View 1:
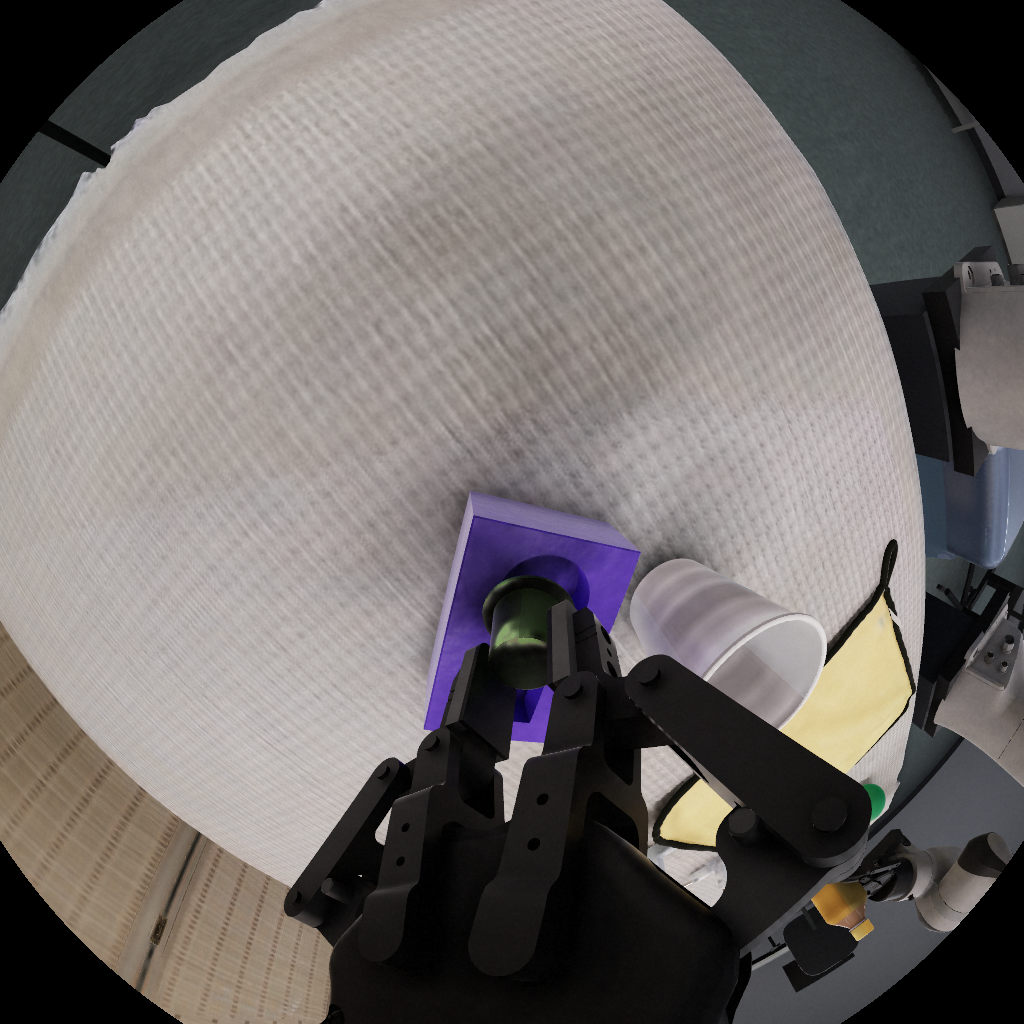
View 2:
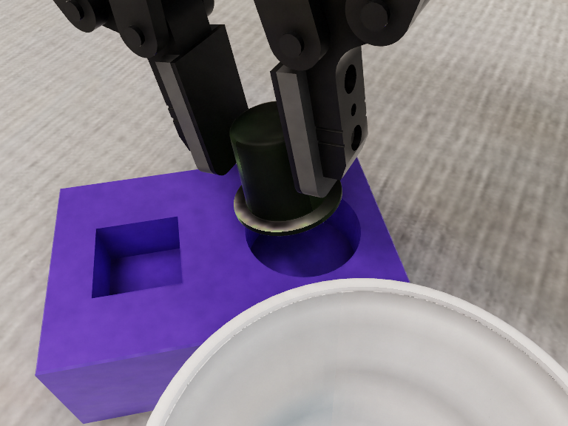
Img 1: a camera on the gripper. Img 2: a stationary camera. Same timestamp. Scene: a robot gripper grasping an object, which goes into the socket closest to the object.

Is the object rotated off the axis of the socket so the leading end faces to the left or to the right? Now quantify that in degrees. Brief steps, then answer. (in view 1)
Leading end at [529, 614]
20 mm back along its center line: [526, 649]
If it were straight, that would be at [538, 644]
The difference has a component of 13.2 px to the left
At about 3.04 px/mm, that's 13.2 / 3.04 = 4.3 mm
Its tail end leans asin(4.3 / 20) = 12° that way, so its leading end points to the right
So: 12° right
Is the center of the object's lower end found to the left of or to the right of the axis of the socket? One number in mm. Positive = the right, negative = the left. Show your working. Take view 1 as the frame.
Leading end at [529, 614], socket at [544, 599]
Gap along the axis ≈ 8.2 mm
Pushed straight in, it lands at [525, 604]
Its miss has a component of 19.0 px to the left
Scale that way ≈ 2.59 px/mm
Offset = 19.0 / 2.59 = 7.3 mm
So: -7.3
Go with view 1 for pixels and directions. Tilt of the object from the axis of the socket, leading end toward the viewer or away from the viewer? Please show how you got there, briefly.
Leading end at [529, 614]
20 mm back along its center line: [526, 649]
If it were straight, that would be at [538, 644]
The difference has a component of 1.3 px away from the viewer
At about 2.45 px/mm, that's 1.3 / 2.45 = 0.5 mm
Its tail end leans asin(0.5 / 20) = 1° that way, so its leading end points toward the viewer
So: Toward
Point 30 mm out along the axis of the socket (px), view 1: [561, 640]
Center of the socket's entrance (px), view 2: [302, 228]
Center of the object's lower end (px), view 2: [287, 197]
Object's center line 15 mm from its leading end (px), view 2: [278, 159]
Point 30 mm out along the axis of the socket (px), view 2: [304, 160]
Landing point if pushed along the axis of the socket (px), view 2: [288, 214]
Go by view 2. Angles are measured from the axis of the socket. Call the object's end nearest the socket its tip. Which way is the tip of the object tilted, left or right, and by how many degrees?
Right, 10 degrees
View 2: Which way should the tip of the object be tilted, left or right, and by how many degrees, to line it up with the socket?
Left, 10 degrees
